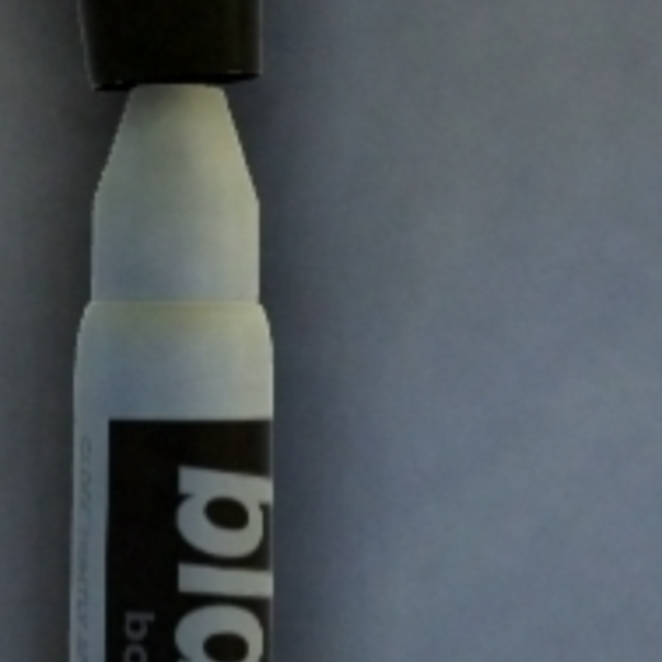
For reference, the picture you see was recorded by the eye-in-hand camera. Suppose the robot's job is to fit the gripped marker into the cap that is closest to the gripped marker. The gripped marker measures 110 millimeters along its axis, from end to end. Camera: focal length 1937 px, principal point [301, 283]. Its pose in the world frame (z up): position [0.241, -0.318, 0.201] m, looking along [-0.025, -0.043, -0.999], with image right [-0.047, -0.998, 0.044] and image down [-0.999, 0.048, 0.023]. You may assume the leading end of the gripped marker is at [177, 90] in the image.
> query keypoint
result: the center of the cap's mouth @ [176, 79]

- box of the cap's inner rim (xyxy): [93, 70, 258, 88]
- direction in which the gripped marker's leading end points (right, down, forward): [0.01, -1.00, 0.04]
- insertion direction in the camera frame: [-0.08, -1.00, -0.03]
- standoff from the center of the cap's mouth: 1 mm
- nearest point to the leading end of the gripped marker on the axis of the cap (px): [177, 91]
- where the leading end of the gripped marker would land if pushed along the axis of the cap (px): [176, 78]
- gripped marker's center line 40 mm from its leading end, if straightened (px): [215, 543]

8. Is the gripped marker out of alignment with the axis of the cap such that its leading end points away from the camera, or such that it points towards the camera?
away

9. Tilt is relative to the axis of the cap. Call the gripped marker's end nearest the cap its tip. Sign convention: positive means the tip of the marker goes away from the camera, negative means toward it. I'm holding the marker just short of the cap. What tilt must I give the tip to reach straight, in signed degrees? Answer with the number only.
-4

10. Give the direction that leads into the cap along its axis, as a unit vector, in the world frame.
[1.00, 0.03, 0.00]

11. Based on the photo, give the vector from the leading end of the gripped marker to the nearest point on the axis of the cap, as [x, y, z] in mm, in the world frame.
[0.0, 0.0, -1.7]

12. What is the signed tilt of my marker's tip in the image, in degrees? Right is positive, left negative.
5°

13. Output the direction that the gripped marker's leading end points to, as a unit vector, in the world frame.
[1.00, -0.06, -0.06]

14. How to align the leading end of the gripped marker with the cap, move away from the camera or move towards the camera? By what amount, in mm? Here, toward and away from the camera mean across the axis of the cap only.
Can't tell exactly from this view: somewhere between 6 mm towards and 10 mm away. A closer look or another angle would help.
